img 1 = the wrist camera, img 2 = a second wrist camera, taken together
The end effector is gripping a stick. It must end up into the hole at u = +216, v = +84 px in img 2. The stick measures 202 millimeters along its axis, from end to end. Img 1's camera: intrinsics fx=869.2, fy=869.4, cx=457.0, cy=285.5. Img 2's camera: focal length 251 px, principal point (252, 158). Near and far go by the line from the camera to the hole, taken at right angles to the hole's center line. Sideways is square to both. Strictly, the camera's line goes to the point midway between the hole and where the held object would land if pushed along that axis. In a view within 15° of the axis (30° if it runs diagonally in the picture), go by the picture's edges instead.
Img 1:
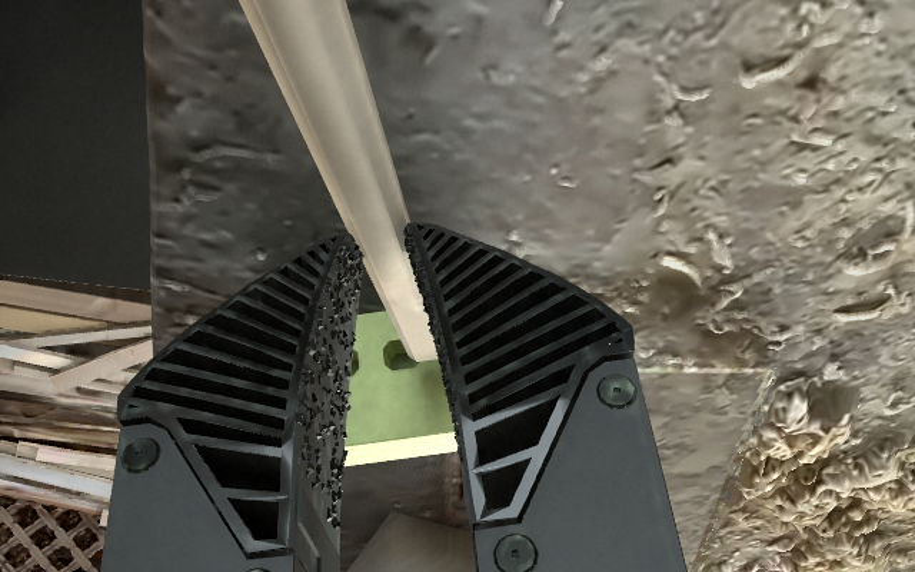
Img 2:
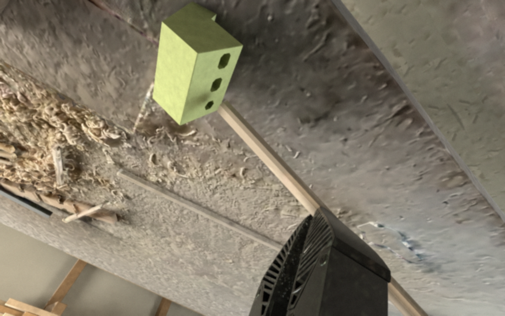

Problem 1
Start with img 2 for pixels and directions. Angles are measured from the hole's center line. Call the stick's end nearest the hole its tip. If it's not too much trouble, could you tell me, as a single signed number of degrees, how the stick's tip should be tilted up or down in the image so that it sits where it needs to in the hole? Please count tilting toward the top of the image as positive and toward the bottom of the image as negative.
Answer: -3.9°
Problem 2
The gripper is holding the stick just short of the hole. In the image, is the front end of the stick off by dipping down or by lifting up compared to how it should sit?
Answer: up
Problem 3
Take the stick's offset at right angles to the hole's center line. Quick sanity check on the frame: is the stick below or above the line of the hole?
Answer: Below
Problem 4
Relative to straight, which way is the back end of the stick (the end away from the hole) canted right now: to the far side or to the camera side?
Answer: Camera side
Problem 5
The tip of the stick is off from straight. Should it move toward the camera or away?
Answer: toward
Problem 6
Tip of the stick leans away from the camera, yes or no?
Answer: Yes
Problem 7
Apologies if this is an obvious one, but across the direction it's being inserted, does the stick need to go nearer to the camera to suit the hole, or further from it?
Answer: nearer
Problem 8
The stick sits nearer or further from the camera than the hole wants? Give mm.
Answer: Further, 3.5 mm.
